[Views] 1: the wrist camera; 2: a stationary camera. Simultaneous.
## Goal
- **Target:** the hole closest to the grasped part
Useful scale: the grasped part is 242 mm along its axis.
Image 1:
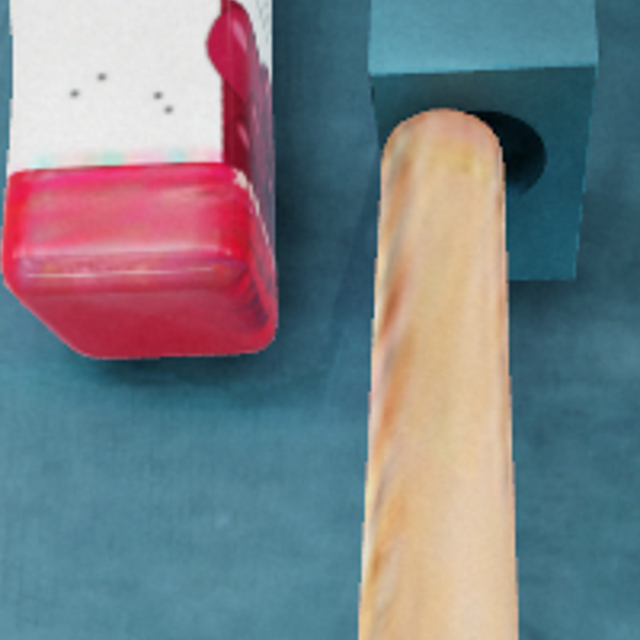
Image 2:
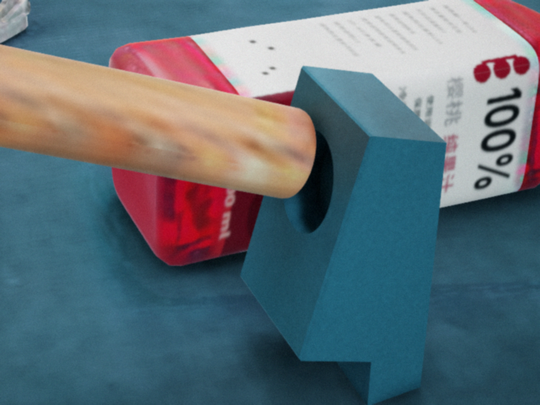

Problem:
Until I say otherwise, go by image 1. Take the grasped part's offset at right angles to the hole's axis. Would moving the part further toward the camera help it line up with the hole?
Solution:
No

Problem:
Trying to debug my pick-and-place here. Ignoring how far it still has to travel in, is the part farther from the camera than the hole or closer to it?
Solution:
Closer

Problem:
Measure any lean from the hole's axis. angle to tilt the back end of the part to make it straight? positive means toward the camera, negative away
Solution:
-6°

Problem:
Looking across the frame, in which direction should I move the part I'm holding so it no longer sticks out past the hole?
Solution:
To the right.

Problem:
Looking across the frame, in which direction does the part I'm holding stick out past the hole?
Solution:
To the left.
